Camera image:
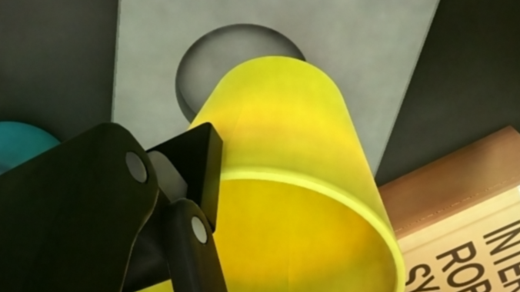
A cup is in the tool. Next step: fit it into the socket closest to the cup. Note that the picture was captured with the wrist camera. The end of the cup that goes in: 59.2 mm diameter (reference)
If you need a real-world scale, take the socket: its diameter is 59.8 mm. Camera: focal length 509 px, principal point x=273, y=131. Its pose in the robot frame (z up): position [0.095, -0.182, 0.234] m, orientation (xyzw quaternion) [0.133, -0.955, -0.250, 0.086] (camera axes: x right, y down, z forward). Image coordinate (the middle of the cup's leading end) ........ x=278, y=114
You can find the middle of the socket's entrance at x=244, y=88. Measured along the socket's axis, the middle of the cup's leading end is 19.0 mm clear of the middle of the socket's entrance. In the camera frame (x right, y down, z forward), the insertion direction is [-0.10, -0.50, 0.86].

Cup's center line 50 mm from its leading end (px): x=267, y=194
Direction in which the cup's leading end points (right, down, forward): [0.07, -0.56, 0.82]
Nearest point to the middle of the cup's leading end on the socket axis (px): x=246, y=108
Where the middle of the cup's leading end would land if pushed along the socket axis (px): x=273, y=94
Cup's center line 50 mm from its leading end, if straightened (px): x=294, y=186
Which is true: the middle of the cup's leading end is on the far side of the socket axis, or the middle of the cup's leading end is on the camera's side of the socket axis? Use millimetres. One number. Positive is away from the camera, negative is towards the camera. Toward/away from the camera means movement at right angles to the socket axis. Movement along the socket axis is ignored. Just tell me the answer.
5.3
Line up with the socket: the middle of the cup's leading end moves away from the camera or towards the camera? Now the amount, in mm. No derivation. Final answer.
Towards, 5.3 mm
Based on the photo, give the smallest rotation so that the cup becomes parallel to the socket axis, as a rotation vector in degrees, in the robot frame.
[7, -8, 0]
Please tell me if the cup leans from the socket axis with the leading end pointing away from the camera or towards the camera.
Towards
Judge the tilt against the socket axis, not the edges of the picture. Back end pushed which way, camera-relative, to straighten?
Toward the camera.
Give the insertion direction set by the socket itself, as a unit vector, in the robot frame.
[0.00, 0.00, -1.00]
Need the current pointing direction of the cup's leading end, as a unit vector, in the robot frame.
[-0.14, -0.12, -0.98]
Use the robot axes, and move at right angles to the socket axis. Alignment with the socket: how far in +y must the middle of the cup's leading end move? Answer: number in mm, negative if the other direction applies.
0.5
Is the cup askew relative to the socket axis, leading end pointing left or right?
Right
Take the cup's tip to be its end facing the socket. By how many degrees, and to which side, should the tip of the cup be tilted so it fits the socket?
10° to the left
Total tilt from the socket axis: 11 degrees
